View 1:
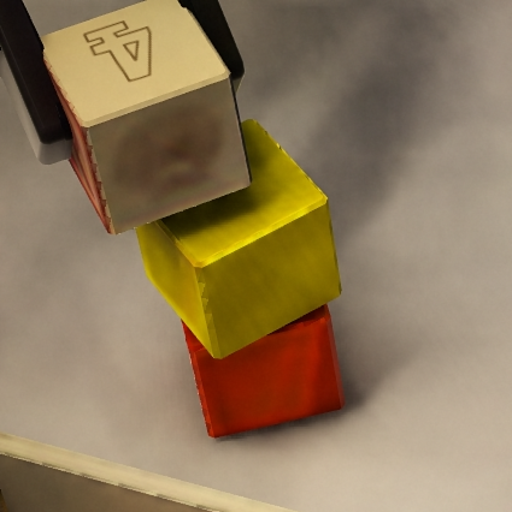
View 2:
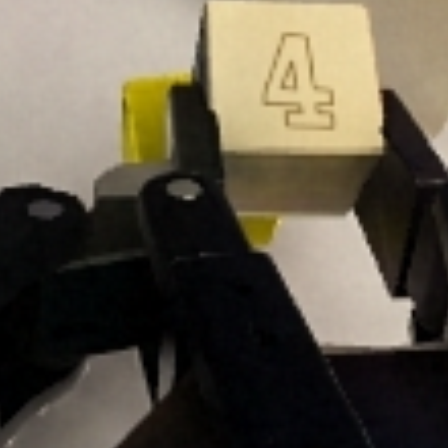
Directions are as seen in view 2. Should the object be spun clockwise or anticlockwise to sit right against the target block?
anticlockwise
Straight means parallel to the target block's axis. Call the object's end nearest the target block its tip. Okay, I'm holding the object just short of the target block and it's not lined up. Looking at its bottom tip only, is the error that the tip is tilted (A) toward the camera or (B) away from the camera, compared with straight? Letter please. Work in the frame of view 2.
B
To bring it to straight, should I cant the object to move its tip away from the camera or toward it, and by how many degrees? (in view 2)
Tip toward the camera, 2°
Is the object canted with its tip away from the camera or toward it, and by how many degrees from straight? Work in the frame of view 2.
Tip away from the camera, 2°
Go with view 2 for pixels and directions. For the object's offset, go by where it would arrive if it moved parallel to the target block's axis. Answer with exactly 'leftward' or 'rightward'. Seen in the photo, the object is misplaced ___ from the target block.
rightward
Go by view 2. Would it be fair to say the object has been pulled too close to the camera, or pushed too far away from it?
pulled
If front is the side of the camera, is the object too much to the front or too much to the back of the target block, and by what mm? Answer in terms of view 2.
Too much to the front, 2.9 mm.
